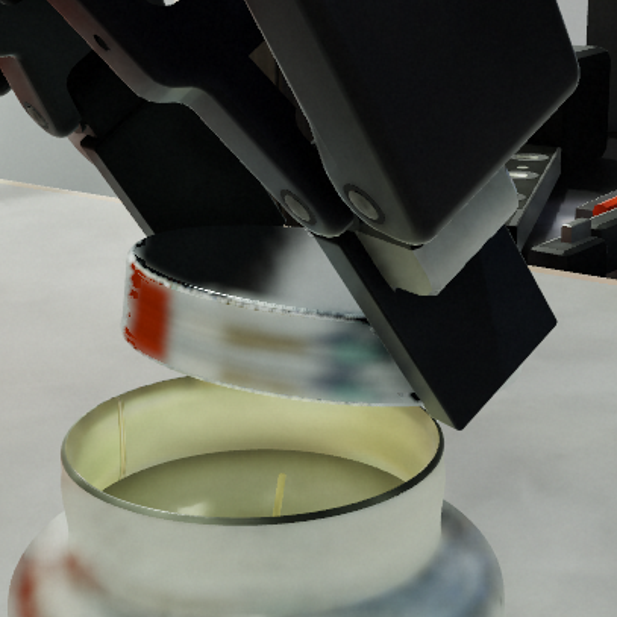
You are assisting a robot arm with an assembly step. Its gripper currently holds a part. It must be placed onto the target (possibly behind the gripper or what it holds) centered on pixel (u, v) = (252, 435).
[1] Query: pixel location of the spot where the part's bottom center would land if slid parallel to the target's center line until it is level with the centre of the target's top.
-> (321, 409)
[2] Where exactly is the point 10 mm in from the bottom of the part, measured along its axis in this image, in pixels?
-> (326, 282)
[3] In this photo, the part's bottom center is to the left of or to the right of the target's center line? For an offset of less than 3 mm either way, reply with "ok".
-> Right
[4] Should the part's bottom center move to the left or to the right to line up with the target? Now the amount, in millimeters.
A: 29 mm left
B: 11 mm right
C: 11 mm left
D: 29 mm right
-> C
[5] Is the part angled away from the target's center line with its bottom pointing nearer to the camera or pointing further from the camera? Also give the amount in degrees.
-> Nearer, 3.6°
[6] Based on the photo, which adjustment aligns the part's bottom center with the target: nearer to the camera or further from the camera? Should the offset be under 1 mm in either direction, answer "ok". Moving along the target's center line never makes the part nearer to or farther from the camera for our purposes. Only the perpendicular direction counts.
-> Nearer
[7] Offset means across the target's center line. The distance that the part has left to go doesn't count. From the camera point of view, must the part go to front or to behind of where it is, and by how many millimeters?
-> To front, 11 mm
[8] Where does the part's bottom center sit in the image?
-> (320, 343)
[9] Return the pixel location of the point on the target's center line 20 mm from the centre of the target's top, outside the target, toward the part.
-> (249, 312)
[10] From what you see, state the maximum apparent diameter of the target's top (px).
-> 383 px
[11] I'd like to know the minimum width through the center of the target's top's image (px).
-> 152 px
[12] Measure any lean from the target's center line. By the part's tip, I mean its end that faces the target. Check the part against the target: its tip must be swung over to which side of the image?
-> Right
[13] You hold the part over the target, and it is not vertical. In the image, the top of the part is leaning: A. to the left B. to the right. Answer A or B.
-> B
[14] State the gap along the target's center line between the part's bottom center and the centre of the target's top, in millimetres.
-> 11 mm
